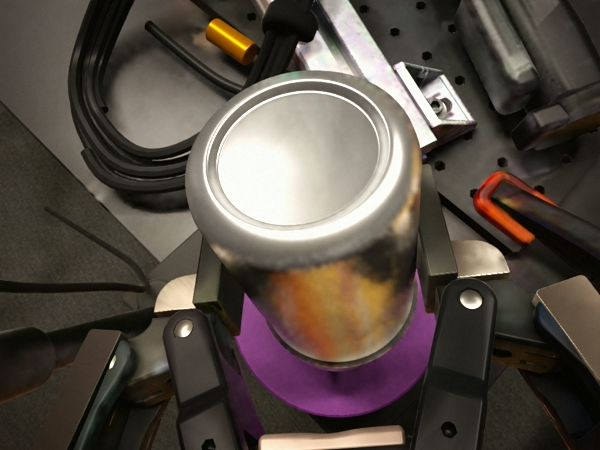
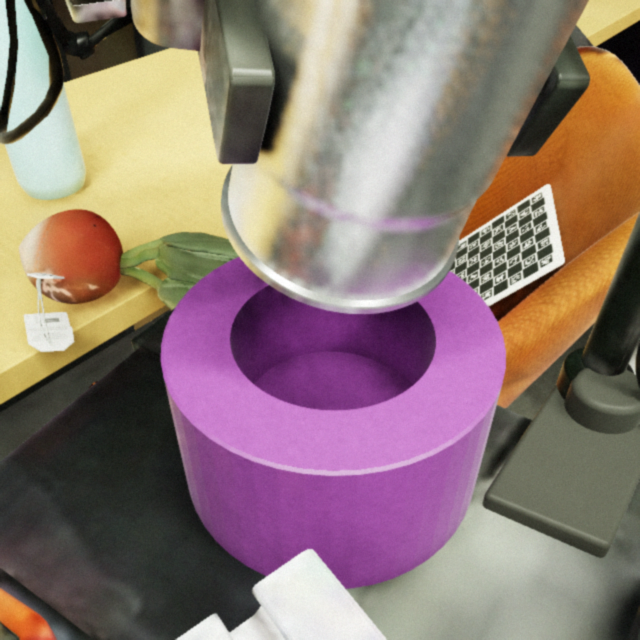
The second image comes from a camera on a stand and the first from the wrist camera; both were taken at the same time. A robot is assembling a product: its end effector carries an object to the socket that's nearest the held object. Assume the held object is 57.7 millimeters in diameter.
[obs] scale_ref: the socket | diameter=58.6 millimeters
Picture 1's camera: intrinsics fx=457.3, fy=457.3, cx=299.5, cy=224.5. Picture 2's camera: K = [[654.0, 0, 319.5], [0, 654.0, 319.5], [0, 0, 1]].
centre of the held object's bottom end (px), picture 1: (337, 288)
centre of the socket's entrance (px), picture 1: (336, 304)
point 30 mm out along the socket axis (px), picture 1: (338, 300)
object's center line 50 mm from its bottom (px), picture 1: (317, 224)
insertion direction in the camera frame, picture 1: [0.04, 0.22, 0.98]
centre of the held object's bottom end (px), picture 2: (341, 214)
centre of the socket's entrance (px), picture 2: (332, 332)
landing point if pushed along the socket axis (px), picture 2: (338, 341)
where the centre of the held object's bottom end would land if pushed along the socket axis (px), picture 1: (334, 295)

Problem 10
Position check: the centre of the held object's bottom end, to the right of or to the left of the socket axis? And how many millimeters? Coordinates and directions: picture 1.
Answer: left, 0.8 mm

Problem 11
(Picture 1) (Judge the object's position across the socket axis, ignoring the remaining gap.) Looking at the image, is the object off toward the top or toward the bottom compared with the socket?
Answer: It's off toward the top of the image.

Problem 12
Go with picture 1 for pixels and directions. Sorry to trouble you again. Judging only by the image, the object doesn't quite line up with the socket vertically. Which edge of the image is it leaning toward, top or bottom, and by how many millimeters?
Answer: Top, 3.9 mm

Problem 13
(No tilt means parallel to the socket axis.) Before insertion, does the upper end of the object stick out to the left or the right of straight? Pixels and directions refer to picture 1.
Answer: left

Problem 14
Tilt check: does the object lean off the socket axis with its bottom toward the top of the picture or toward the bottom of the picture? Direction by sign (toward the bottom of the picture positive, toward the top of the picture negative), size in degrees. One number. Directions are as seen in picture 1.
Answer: 16

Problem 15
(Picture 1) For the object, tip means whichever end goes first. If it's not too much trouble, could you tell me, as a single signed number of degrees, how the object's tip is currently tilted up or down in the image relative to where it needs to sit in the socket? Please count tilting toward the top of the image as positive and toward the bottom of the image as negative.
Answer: -16°

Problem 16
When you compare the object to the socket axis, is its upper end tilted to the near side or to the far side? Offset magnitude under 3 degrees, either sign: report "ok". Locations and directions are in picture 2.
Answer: near side

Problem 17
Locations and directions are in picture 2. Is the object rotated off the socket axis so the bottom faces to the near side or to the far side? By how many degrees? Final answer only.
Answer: far side, 14 degrees

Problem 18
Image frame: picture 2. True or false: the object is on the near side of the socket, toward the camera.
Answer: True

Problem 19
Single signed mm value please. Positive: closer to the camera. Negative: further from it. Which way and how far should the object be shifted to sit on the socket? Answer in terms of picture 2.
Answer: -3.7
